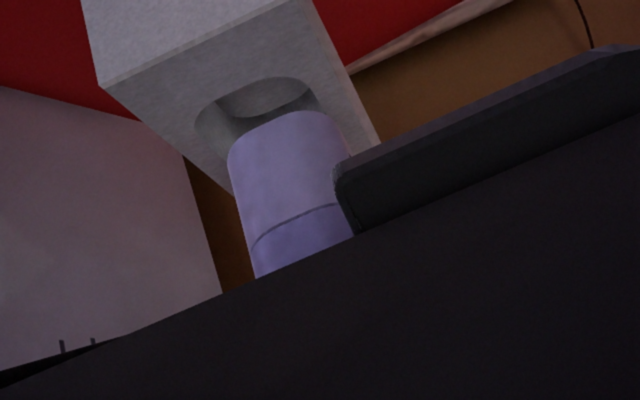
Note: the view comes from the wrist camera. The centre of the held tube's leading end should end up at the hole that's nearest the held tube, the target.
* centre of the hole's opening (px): (273, 135)
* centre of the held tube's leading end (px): (302, 174)
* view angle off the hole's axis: 59°
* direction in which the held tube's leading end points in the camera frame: [-0.27, -0.78, 0.56]
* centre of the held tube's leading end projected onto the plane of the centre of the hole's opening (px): (287, 129)
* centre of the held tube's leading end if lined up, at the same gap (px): (288, 181)
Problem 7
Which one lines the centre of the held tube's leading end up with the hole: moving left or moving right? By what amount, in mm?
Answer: left, 3.0 mm
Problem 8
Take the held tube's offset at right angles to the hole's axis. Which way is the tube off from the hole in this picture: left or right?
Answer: right
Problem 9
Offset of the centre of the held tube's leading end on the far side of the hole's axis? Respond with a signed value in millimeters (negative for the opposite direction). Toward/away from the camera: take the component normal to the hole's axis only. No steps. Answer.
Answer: -0.5
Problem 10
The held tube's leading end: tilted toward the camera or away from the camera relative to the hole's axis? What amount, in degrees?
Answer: away, 10°
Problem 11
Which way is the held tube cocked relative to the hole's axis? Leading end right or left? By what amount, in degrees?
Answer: right, 1°
